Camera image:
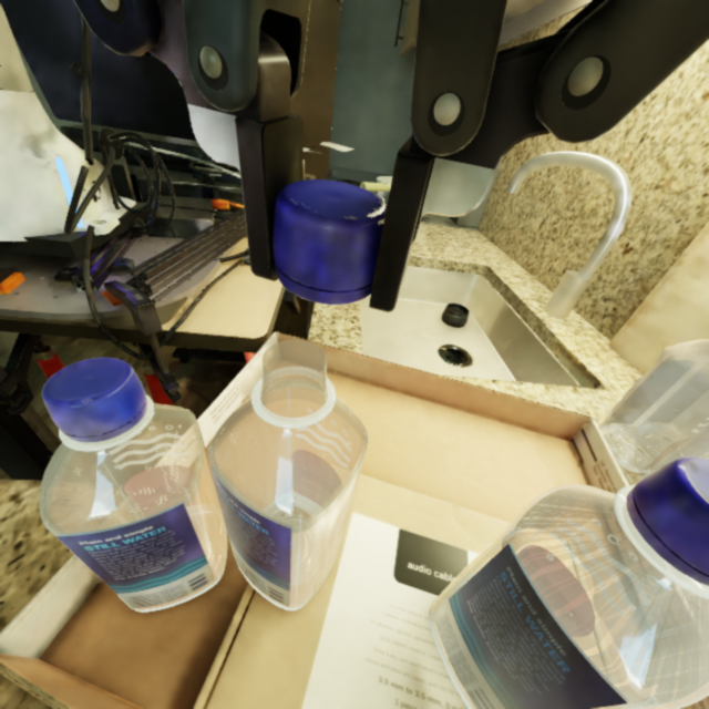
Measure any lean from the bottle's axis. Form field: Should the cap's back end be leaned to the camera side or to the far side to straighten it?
The back end should be leaned 9° to the far side.
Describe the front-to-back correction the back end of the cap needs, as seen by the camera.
Leaning away from the camera
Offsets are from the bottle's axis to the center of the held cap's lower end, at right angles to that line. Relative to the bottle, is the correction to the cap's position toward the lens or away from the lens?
Away from the lens
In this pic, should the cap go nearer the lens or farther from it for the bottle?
Farther
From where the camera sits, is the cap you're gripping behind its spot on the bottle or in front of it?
In front
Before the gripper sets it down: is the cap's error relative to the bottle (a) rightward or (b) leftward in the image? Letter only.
a
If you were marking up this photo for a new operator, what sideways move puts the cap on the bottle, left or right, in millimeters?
Left, 9.0 mm
